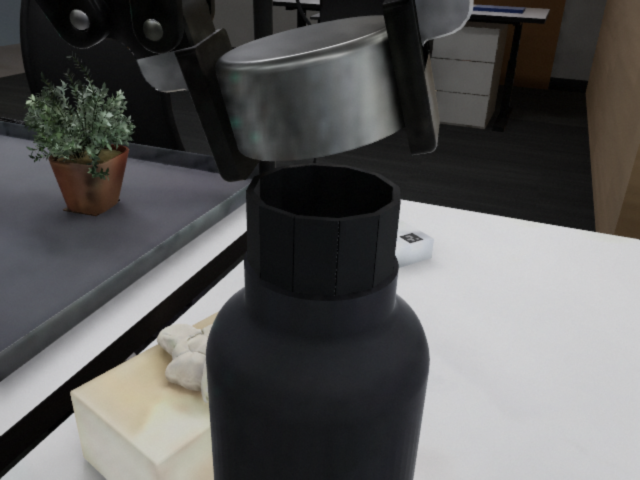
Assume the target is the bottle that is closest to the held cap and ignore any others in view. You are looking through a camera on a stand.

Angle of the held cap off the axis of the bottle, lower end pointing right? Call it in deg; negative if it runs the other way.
+14
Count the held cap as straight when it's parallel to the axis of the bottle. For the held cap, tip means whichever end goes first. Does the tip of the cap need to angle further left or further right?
Further left
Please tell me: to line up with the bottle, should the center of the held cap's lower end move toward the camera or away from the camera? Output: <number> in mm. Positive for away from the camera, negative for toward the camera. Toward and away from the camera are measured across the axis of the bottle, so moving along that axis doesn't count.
-3.8
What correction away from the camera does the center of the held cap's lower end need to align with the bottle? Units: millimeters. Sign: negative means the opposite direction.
-3.8
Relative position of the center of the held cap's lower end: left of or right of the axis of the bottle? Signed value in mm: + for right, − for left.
-0.1
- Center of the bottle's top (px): (324, 188)
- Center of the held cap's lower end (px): (326, 126)
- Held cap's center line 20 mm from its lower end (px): (310, 53)
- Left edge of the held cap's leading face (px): (239, 143)
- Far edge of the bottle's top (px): (325, 162)
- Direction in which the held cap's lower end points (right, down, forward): [0.21, 0.87, 0.45]
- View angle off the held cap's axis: 74°
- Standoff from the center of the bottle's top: 16.8 mm
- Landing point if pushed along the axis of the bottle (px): (324, 183)
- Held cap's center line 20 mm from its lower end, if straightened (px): (328, 51)
